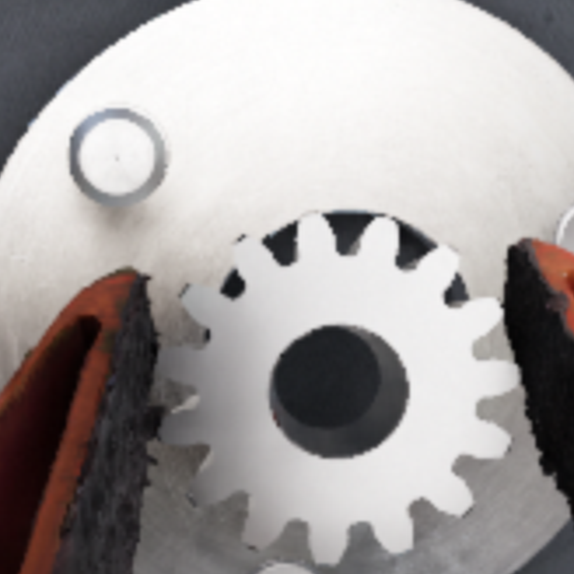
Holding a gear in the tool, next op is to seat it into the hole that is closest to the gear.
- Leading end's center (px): (327, 377)
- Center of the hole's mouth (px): (344, 346)
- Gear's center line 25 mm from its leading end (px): (338, 391)
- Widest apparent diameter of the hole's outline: 274 px
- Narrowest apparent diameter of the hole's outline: 250 px
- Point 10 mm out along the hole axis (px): (360, 360)
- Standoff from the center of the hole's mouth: 30.2 mm
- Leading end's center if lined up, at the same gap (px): (398, 395)
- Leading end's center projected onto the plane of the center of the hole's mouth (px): (285, 329)

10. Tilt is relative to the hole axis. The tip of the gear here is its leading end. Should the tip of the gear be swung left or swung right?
It should be swung left.

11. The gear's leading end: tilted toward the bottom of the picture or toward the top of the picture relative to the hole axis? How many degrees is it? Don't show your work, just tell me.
Down, 14°

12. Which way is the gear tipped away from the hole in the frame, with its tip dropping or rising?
dropping

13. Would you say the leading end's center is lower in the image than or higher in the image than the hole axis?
Higher

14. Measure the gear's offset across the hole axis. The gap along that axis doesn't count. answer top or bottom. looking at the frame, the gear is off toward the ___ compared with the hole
top

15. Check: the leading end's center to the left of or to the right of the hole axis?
Left
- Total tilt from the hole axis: 17°
